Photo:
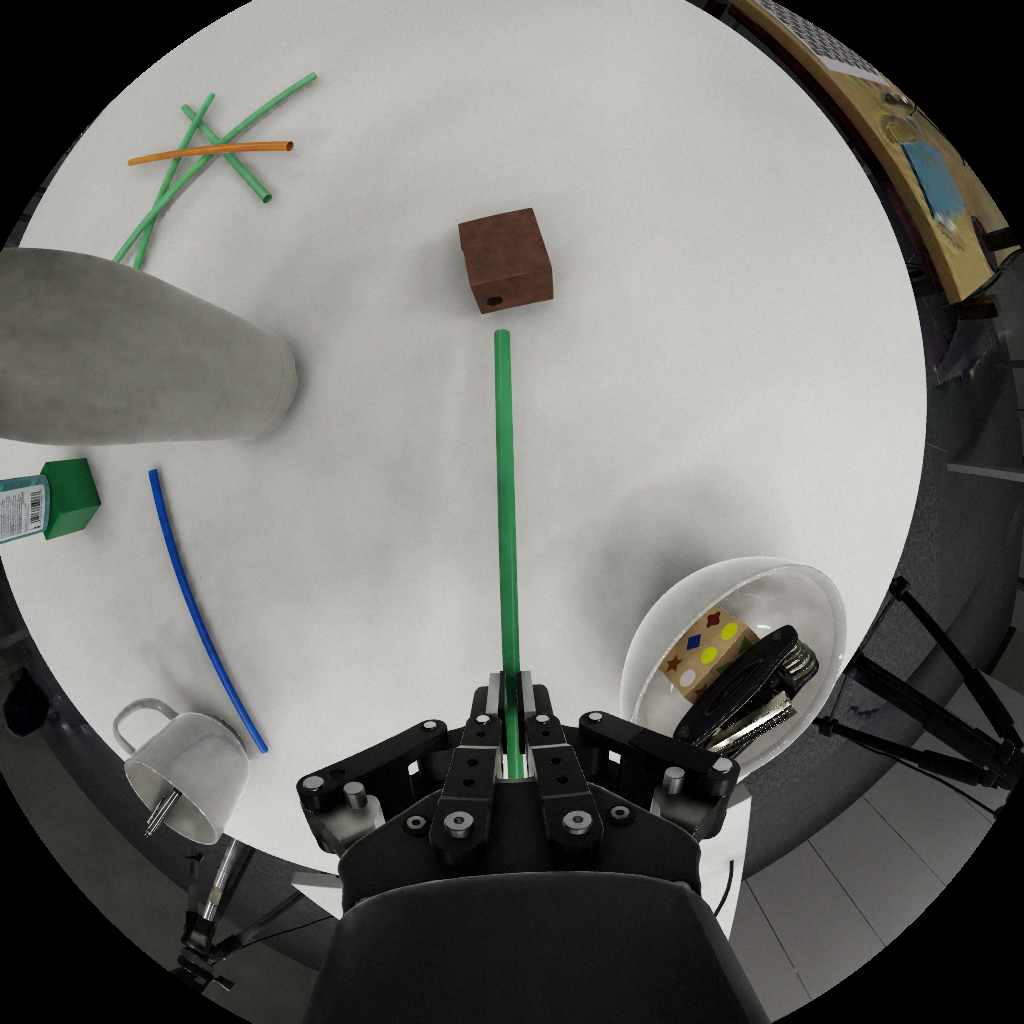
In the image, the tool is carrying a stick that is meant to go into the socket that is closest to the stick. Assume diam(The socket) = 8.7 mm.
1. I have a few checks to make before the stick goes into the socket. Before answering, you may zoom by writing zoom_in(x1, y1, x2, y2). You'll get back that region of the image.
zoom_in(410, 270, 560, 420)
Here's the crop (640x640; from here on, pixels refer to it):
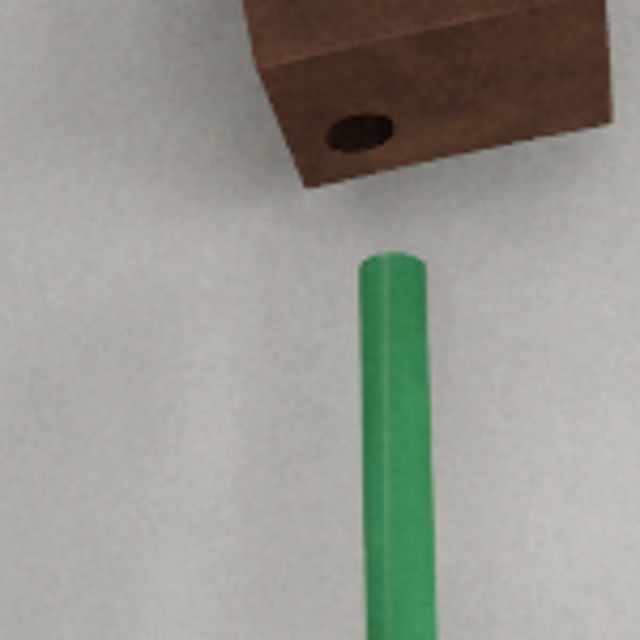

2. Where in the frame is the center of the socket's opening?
(359, 133)

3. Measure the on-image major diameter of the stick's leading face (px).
69

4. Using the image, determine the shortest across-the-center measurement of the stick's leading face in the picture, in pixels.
32

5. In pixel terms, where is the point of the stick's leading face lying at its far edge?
(395, 284)

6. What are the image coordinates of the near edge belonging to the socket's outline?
(355, 114)

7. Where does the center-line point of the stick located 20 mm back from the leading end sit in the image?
(397, 425)

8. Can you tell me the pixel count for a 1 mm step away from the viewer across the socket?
4.4

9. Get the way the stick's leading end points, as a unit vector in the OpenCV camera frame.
[-0.03, -1.00, 0.05]

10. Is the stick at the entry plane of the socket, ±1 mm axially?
no

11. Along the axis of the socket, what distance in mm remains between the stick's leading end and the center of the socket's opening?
24.1 mm

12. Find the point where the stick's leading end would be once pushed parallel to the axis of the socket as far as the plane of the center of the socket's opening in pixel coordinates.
(356, 103)

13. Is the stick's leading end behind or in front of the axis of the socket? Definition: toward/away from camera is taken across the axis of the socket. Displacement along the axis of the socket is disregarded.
in front

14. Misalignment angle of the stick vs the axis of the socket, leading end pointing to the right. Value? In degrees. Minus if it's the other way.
8.9

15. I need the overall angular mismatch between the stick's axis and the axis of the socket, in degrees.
8.9
